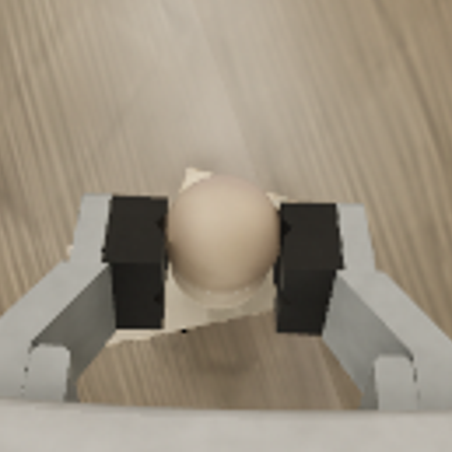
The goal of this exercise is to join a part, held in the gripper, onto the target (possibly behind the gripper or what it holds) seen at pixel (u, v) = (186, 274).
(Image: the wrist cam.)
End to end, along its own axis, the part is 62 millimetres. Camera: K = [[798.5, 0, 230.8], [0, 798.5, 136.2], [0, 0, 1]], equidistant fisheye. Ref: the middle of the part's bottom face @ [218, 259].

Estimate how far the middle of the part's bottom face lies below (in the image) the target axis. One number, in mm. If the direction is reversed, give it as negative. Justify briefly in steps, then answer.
Leading end at [218, 259], target at [186, 274]
Gap along the axis ≈ 20.5 mm
Pushed straight on, it lands at [224, 253]
Its miss has a component of 20.8 px up in the image
Scale that way ≈ 3.76 px/mm
Offset = 20.8 / 3.76 = 5.5 mm
Final answer: -5.5

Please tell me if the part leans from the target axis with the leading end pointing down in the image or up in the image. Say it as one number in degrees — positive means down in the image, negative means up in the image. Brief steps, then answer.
Leading end at [218, 259]
50 mm back along its center line: [239, 240]
If it were straight, that would be at [196, 279]
The difference has a component of 38.4 px up in the image
At about 5.64 px/mm, that's 38.4 / 5.64 = 6.8 mm
Its tail end leans asin(6.8 / 50) = 8° that way, so its leading end points down in the image
Final answer: +8

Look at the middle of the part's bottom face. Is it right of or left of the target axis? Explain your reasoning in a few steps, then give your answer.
Leading end at [218, 259], target at [186, 274]
Gap along the axis ≈ 20.5 mm
Pushed straight on, it lands at [224, 253]
Its miss has a component of 38.4 px right
Scale that way ≈ 3.77 px/mm
Offset = 38.4 / 3.77 = 10.2 mm
Final answer: Right

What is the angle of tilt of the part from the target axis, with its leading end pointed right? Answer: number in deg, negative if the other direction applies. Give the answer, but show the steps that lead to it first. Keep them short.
Leading end at [218, 259]
50 mm back along its center line: [239, 240]
If it were straight, that would be at [196, 279]
The difference has a component of 43.2 px right
At about 5.66 px/mm, that's 43.2 / 5.66 = 7.6 mm
Its tail end leans asin(7.6 / 50) = 9° that way, so its leading end points left
Final answer: -9

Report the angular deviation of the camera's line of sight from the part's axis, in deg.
6

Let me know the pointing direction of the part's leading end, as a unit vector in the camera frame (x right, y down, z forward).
[-0.09, 0.22, 0.97]

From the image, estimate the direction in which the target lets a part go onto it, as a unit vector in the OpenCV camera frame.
[0.06, 0.08, 0.99]

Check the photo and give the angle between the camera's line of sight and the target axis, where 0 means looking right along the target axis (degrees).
9

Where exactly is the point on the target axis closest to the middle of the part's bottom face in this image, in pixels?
[176, 281]

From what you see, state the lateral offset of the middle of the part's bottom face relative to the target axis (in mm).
11.6
